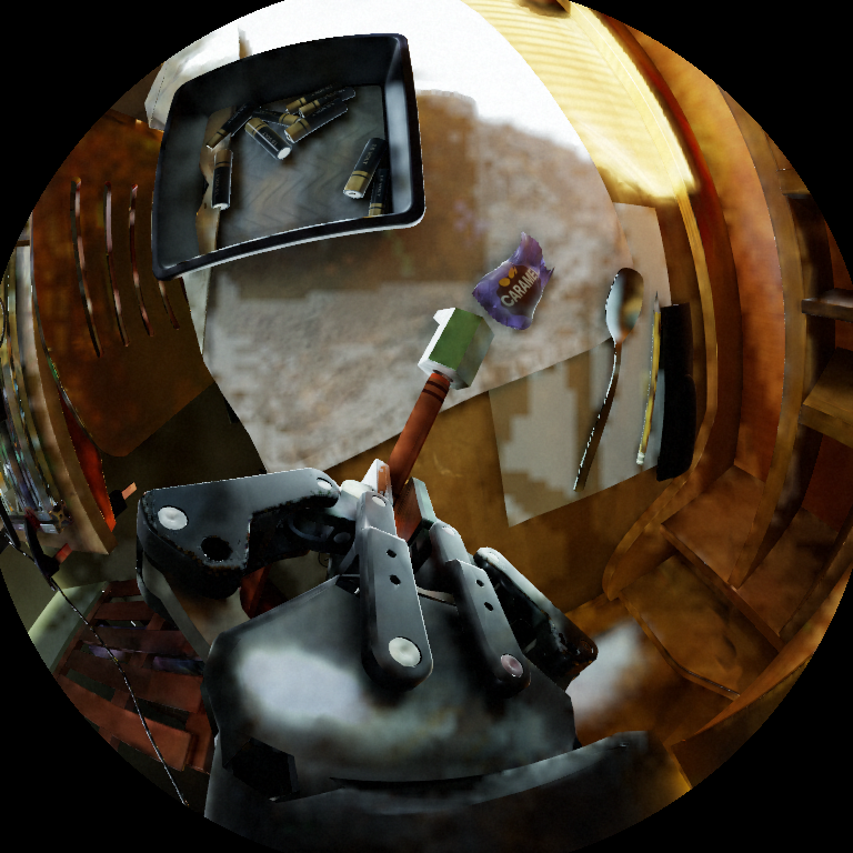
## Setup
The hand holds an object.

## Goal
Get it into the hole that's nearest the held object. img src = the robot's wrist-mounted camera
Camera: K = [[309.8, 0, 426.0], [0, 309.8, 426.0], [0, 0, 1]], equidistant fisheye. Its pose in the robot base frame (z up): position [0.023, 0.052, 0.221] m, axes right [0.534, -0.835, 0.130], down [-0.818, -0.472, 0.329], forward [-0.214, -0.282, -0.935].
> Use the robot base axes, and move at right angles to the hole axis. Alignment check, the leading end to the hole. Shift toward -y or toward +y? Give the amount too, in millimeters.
0.6 mm -y

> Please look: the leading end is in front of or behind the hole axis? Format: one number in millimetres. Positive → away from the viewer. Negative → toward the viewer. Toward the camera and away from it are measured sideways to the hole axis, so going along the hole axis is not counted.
-1.6

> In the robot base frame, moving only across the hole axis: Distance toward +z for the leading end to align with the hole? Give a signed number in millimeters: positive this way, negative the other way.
-1.4

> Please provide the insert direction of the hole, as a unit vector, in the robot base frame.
[0.92, 0.00, -0.38]

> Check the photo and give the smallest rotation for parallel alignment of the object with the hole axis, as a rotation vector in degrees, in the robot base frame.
[0, -4, 0]

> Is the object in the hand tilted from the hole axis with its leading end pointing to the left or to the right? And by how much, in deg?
1 degree left
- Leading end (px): (441, 378)
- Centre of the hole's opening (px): (443, 375)
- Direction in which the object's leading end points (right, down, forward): [0.42, -0.88, 0.22]
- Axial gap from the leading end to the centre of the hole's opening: 2.1 mm
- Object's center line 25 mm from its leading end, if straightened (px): (419, 421)
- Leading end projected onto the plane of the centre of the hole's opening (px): (443, 374)
